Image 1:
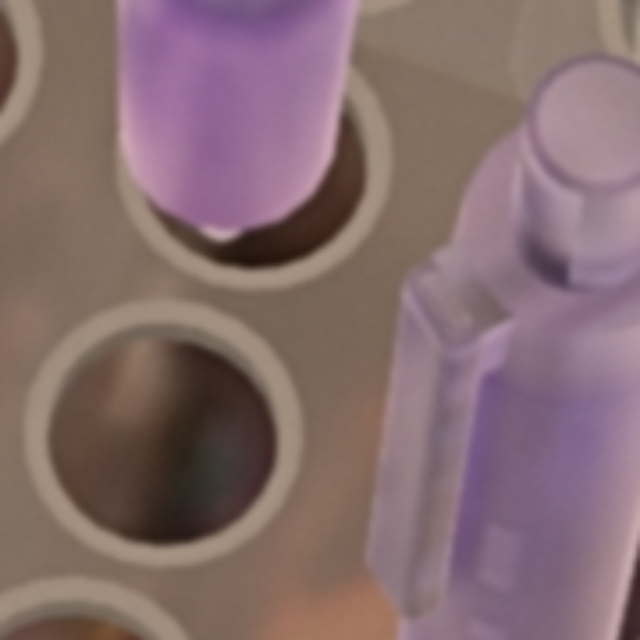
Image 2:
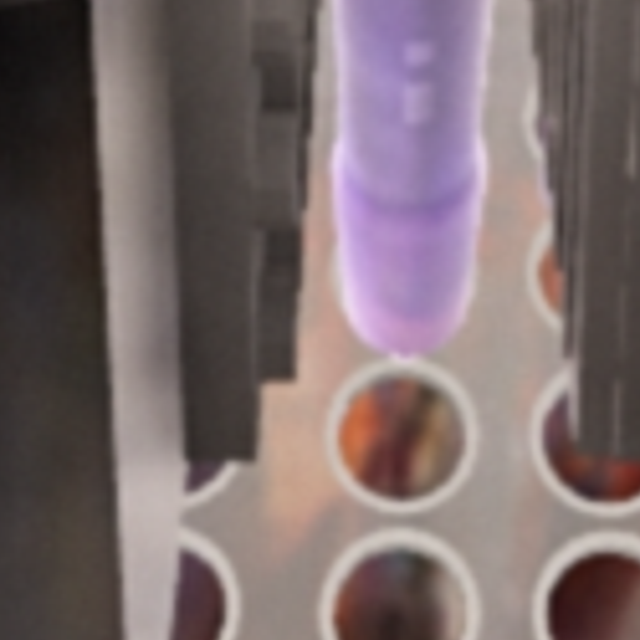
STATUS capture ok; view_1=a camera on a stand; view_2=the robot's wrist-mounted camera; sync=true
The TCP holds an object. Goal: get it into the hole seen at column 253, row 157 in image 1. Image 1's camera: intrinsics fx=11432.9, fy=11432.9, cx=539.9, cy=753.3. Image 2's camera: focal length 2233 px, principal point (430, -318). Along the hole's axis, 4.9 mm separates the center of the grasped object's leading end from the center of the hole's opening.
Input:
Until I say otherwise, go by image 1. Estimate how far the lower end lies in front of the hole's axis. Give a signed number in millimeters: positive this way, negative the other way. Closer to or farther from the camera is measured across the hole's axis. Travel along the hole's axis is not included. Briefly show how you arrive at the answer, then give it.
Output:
Image 1: lower end at (220, 226), hole at (253, 157)
Image 2: lower end at (405, 355), hole at (402, 433)
Let g be the gap along the axis, d the offset away from image 1's camera, and s the offset to the right in image 1
s ≈ -1.4 mm
In image 1 it looks -3.5 mm out along the axis: 0.31 g + 0.95 d = -3.5
In image 2 it looks 6.6 mm out along the axis: 0.27 g - 0.93 d - 0.24 s = 6.6
Solving: g = 4.9 mm, d = -5.3 mm
Answer: 5.3
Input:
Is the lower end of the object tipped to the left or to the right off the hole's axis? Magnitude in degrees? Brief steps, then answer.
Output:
Lower end at (220, 226)
30 mm back along its center line: (235, 37)
If it were straight, that would be at (234, 33)
The difference has a component of 0.8 px to the right
At about 21.42 px/mm, that's 0.8 / 21.42 = 0.0 mm
Its upper end leans asin(0.0 / 30) = 0° that way
Answer: 0 degrees
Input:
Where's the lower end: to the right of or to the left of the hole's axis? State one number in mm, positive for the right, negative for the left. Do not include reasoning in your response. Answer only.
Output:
-1.4
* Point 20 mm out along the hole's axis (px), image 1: (264, 30)
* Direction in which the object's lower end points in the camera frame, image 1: [-0.05, 0.25, 0.97]
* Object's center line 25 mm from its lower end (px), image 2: (407, 256)
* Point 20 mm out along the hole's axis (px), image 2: (404, 365)
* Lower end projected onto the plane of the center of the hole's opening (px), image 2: (404, 372)
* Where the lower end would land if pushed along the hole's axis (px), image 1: (218, 256)
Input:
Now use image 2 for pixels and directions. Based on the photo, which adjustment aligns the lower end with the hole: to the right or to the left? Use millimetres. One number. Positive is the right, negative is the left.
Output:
-0.1
